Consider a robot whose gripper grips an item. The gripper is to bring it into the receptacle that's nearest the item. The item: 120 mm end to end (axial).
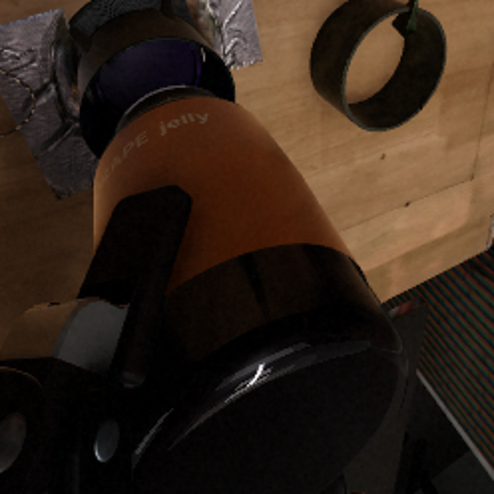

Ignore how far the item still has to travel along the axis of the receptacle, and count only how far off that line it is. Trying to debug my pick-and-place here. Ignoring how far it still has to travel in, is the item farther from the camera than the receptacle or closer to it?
Farther
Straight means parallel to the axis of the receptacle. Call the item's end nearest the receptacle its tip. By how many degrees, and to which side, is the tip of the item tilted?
4° to the right
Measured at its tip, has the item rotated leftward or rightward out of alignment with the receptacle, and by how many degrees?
Rightward, 4°
